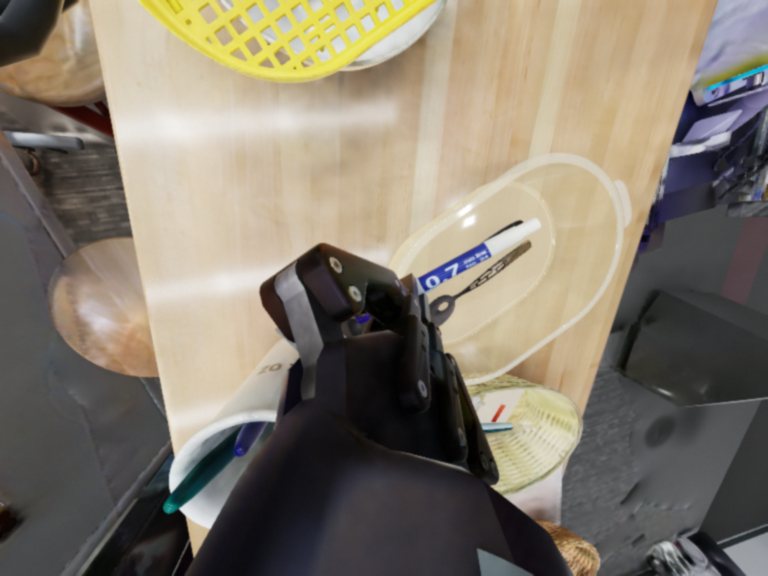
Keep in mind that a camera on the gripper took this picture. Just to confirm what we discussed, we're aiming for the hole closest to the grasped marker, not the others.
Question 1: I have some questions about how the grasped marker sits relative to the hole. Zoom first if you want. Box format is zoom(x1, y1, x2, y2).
zoom(300, 260, 400, 360)
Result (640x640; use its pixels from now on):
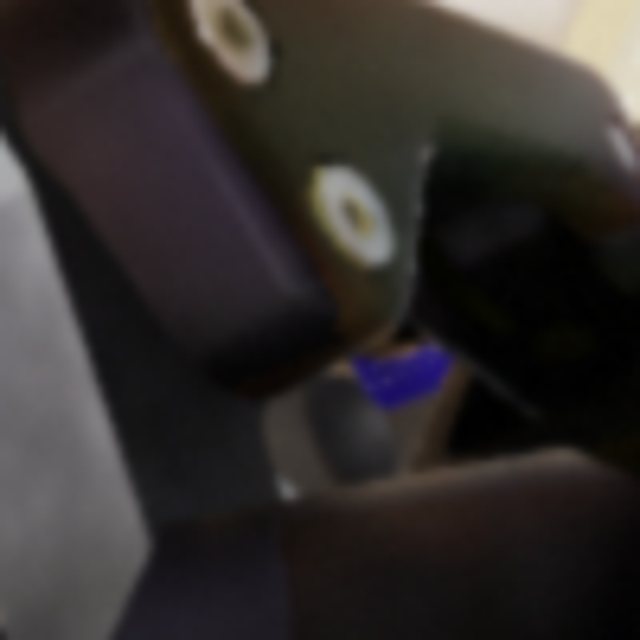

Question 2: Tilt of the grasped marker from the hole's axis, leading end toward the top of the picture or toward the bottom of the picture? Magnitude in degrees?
2 degrees down
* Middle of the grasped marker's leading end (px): [376, 374]
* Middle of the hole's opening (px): [356, 433]
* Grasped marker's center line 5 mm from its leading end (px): [409, 357]
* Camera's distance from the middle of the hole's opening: 18.3 cm
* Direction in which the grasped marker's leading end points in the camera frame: [-0.83, 0.47, 0.29]
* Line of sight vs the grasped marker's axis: 64 degrees

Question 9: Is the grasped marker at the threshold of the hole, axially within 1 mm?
No
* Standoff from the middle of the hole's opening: 5.1 mm
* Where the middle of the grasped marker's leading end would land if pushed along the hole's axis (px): [344, 390]
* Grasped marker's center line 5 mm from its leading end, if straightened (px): [409, 359]
